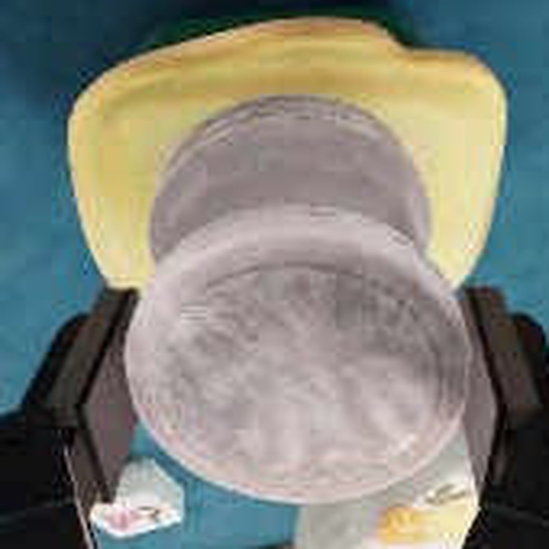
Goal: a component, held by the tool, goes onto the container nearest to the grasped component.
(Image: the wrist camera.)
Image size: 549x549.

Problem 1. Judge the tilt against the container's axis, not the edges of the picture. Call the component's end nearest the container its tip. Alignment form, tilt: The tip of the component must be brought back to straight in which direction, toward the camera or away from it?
The tip must be brought back 14° toward the camera.

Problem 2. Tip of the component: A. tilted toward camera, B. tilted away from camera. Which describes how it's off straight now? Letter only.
B

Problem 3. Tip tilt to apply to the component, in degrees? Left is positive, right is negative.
+5°

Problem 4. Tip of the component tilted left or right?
Right

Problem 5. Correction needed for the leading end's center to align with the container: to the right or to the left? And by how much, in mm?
1 mm right

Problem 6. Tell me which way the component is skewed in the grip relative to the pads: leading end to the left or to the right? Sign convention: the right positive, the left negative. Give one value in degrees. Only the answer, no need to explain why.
0
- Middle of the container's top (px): (294, 267)
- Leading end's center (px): (299, 355)
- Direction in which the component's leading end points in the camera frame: [0.03, -0.54, 0.84]
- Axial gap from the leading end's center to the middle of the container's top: 24 mm
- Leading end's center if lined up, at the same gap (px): (302, 358)
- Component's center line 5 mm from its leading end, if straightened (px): (301, 376)
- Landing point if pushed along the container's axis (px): (291, 264)
